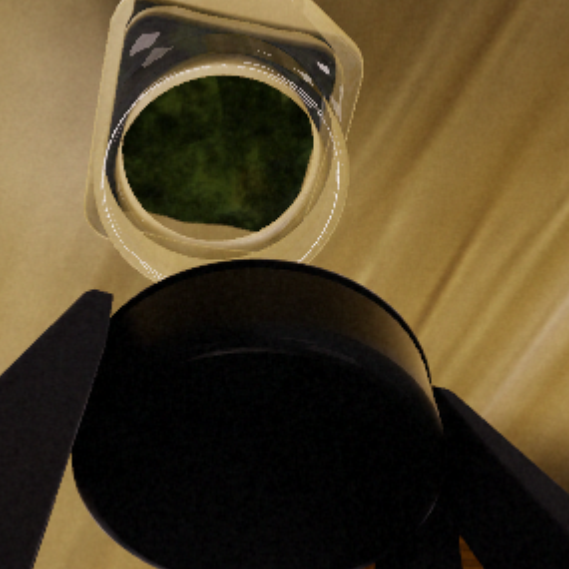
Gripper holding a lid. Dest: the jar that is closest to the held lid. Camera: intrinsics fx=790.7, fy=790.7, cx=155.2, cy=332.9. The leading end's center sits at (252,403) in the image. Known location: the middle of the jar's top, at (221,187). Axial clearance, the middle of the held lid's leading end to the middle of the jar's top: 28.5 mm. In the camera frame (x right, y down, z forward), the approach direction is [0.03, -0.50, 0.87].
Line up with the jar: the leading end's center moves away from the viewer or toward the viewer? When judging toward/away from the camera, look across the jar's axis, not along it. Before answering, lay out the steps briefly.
Leading end at (252,403), jar at (221,187)
Gap along the axis ≈ 28.5 mm
Pushed straight on, it lands at (238,300)
Its miss has a component of 113.9 px away from the viewer
Scale that way ≈ 6.03 px/mm
Offset = 113.9 / 6.03 = 18.9 mm
=> toward

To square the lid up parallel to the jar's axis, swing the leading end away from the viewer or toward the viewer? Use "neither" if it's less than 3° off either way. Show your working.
If it were straight, the lid would be seen about 35° from end-on
It's seen about 42° from end-on
Its tail end leans 42 - 35 = 7° away from the viewer, so its leading end points toward the viewer
=> away

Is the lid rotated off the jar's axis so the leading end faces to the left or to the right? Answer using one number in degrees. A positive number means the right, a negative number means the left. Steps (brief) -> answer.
Leading end at (252,403)
10 mm back along its center line: (253,461)
If it were straight, that would be at (258,453)
The difference has a component of 6.0 px to the left
At about 8.64 px/mm, that's 6.0 / 8.64 = 0.7 mm
Its tail end leans asin(0.7 / 10) = 4° that way, so its leading end points to the right
=> +4
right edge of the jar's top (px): (351,168)
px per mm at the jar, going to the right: 6.9
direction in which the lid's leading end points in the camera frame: [0.08, -0.60, 0.80]
